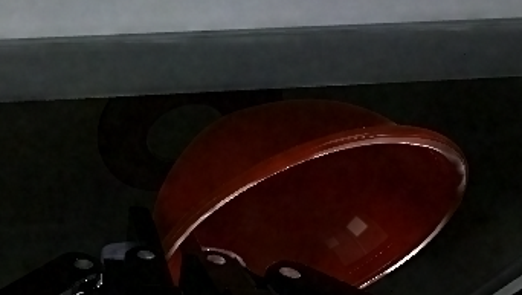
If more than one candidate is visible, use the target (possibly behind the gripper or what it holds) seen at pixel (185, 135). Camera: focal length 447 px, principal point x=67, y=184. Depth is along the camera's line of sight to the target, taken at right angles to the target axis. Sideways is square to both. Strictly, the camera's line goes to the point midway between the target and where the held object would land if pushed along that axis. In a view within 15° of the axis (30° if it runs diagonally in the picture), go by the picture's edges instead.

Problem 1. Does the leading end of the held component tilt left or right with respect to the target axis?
left
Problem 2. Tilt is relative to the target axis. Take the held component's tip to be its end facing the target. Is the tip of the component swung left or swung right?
It's swung left.
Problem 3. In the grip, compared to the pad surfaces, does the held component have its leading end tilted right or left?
left
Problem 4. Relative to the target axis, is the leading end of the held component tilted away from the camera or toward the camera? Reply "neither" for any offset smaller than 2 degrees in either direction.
neither
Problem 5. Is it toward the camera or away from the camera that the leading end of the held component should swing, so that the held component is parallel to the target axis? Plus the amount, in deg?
0 degrees
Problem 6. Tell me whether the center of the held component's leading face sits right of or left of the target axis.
right
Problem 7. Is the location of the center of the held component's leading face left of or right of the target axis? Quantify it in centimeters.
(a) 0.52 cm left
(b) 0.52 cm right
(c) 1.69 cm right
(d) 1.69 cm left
c
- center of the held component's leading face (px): x=236, y=154
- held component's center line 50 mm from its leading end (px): x=296, y=247
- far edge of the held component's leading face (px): x=248, y=188
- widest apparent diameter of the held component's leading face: 130 px
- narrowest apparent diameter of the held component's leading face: 77 px
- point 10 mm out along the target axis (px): x=191, y=150
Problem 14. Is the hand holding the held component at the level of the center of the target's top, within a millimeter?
no
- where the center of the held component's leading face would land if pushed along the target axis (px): x=222, y=123
